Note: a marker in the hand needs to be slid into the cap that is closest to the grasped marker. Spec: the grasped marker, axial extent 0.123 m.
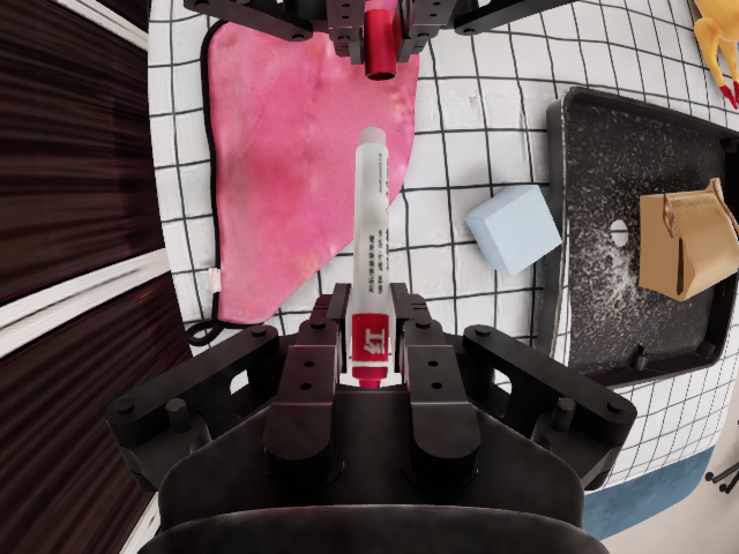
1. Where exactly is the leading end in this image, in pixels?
[372, 124]
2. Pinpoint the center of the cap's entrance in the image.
[381, 76]
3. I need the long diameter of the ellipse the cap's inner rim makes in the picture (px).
28 px
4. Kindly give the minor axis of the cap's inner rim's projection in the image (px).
8 px
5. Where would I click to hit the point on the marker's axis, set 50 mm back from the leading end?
[371, 218]
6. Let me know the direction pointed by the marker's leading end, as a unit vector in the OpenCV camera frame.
[0.01, -0.98, 0.22]
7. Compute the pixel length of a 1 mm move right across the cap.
2.0
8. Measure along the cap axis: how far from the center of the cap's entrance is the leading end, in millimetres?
25.1 mm
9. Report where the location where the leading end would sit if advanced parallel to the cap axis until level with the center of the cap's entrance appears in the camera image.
[369, 76]
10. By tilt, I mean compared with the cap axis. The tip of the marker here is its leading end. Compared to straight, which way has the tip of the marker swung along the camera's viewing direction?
Away from the camera
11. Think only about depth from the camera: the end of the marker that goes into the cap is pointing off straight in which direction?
Away from the camera
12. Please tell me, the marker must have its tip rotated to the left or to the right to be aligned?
To the left.
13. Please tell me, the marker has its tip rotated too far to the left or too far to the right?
Too far to the right.
